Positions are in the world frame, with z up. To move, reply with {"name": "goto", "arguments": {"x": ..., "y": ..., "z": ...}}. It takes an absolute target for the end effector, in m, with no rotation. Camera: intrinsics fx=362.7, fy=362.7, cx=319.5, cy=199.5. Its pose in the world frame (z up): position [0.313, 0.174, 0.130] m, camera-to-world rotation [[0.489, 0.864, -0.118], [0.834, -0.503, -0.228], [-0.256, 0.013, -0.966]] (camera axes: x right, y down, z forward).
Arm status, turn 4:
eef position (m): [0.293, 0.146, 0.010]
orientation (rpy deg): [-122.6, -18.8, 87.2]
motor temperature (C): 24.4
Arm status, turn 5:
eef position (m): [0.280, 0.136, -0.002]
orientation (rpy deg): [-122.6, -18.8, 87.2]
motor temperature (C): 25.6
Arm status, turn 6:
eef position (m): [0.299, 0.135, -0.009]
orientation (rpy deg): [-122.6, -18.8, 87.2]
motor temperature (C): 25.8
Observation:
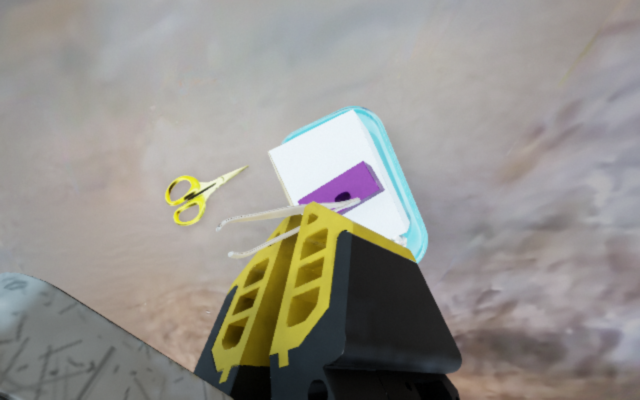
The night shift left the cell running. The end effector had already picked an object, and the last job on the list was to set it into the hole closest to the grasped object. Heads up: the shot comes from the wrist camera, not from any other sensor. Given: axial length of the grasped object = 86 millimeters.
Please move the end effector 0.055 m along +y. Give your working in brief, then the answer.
Now at [0.299, 0.135, -0.009]
Move by [0.000, 0.055, 0.000]
x: 0.299 + 0.000 = 0.299
y: 0.135 + 0.055 = 0.190
z: -0.009 + 0.000 = -0.009
So: {"name": "goto", "arguments": {"x": 0.299, "y": 0.190, "z": -0.009}}
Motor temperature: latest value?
25.8 C
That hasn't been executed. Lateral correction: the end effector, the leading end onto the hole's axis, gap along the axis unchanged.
{"name": "goto", "arguments": {"x": 0.292, "y": 0.124, "z": -0.009}}
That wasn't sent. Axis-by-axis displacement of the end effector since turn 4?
[0.006, -0.011, -0.019]
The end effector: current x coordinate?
0.299 m
